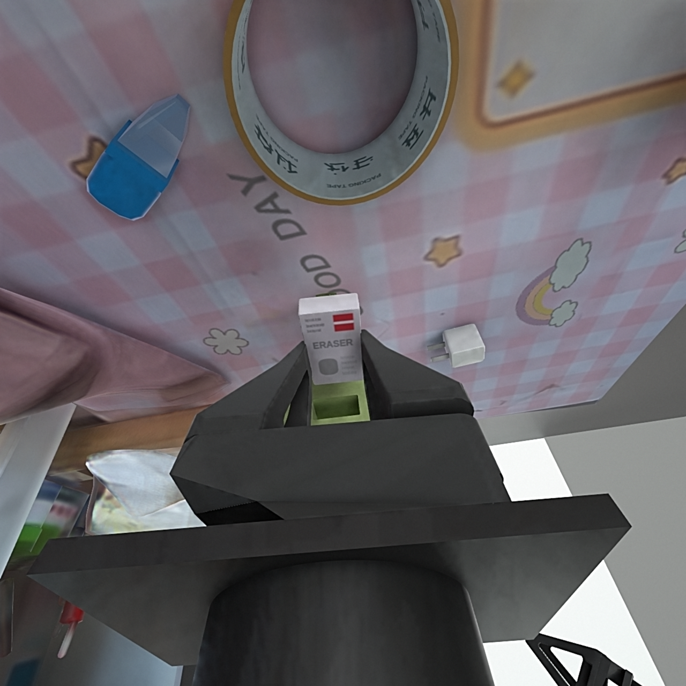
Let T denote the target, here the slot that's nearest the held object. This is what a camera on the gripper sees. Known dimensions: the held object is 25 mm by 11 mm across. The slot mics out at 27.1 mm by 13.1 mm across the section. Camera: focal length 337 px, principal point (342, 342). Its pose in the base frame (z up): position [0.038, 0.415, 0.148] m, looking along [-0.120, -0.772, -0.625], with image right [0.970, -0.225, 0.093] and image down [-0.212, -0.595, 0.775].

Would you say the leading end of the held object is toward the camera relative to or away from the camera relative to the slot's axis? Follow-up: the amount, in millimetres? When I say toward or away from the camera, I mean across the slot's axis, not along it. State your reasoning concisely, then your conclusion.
Leading end at (338, 374), slot at (335, 407)
Gap along the axis ≈ 31.9 mm
Pushed straight in, it lands at (342, 404)
Its miss has a component of 1.1 px away from the camera
Scale that way ≈ 1.54 px/mm
Offset = 1.1 / 1.54 = 0.7 mm
=> away, 0.7 mm
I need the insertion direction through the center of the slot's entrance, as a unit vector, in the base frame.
[-0.16, -0.99, 0.00]
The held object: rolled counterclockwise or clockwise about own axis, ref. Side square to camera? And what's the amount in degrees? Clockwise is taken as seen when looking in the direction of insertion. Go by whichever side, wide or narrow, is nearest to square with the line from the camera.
clockwise, 3°
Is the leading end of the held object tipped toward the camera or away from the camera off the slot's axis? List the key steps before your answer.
Leading end at (338, 374)
30 mm back along its center line: (332, 331)
If it were straight, that would be at (333, 337)
The difference has a component of 6.2 px away from the camera
At about 1.73 px/mm, that's 6.2 / 1.73 = 3.6 mm
Its tail end leans asin(3.6 / 30) = 7° that way, so its leading end points toward the camera
=> toward
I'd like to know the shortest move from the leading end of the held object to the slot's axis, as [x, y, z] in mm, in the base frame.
[-4.0, 0.6, 1.0]
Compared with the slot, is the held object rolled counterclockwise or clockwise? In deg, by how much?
clockwise, 1°
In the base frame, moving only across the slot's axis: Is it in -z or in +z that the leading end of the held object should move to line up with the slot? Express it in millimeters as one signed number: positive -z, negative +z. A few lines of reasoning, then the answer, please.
Move right ≈ -4.1 mm, along [0.99, -0.16, -0.05]
Move away from the camera ≈ -0.7 mm, along [-0.05, 0.01, -1.00]
z: -4.1 × -0.05 + -0.7 × -1.0 = 0.9 mm
=> -0.9
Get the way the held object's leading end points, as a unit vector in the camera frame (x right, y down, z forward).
[0.08, 0.71, 0.70]
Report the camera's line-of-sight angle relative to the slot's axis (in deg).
28°
